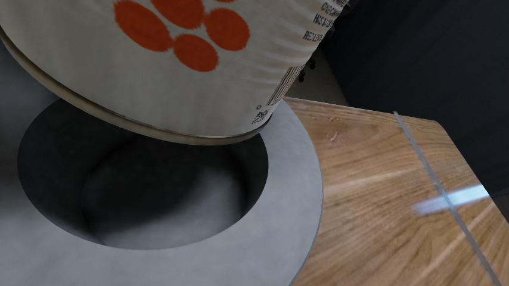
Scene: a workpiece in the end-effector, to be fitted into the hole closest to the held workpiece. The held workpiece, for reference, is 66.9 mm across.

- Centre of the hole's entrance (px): [179, 149]
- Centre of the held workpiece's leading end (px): [182, 65]
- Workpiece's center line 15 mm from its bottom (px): [190, 21]
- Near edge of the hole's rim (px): [181, 246]
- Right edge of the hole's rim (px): [267, 152]
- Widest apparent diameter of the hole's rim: 251 px
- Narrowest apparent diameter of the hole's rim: 171 px
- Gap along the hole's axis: 17.0 mm
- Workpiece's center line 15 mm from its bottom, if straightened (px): [182, 19]
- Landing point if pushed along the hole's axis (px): [183, 101]
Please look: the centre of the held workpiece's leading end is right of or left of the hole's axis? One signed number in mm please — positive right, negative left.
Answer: 1.7
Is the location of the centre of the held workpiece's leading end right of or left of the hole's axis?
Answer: Right
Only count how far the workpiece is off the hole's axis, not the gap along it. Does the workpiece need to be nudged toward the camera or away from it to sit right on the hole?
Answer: Toward it
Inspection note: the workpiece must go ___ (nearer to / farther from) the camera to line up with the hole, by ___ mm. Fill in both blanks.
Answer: Nearer to, 23.0 mm
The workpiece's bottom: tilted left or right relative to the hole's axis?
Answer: Left
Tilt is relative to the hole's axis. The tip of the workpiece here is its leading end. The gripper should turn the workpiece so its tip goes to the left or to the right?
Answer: So the tip goes to the right.
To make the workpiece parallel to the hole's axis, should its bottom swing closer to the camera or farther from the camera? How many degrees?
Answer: Farther, 4°
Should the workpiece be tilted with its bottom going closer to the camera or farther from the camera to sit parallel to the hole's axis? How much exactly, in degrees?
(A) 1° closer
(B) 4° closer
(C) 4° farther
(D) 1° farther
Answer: C
